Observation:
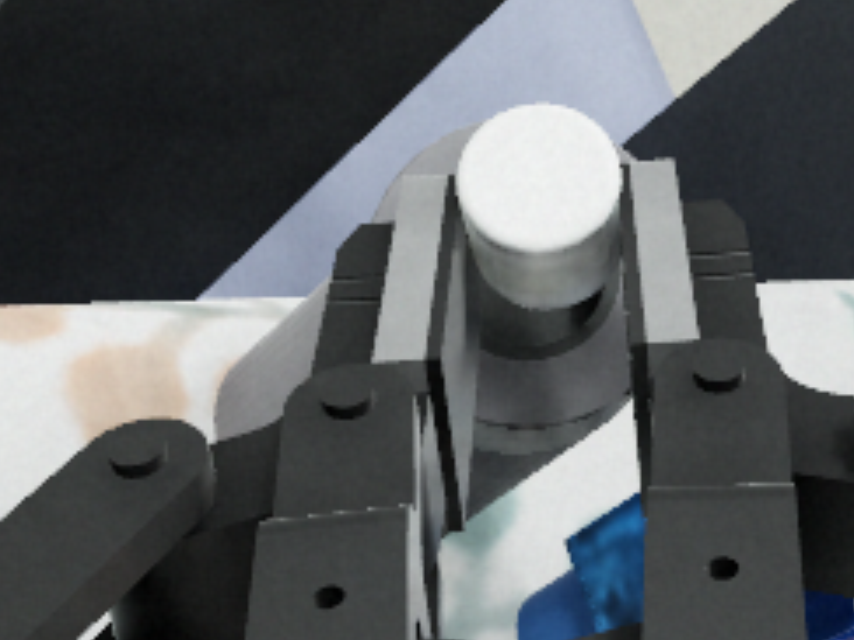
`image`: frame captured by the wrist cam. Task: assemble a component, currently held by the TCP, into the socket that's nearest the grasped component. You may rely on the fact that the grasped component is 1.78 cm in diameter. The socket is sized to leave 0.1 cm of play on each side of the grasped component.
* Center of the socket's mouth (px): (527, 267)
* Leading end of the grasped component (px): (548, 238)
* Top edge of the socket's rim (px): (529, 189)
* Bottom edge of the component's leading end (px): (546, 310)
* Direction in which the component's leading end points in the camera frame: [0.00, 0.44, 0.90]
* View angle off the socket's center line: 15°
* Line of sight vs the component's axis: 23°
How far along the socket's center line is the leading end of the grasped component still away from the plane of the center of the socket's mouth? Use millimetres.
Unclear when looking along the axis: roughly 0 to 17 mm. A side view would settle it.
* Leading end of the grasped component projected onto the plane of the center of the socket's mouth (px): (540, 262)
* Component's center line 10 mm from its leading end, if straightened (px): (555, 215)
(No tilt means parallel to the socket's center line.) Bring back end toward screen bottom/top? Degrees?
Toward screen bottom, 7°
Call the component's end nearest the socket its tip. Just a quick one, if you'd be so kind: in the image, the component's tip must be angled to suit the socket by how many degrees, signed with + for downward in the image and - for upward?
-7°
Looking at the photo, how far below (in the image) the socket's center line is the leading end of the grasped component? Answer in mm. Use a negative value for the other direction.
-0.6
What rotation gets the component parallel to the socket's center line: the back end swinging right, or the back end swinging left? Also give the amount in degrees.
Right, 8°
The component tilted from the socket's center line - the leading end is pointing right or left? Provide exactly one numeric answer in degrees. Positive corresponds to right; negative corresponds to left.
+8
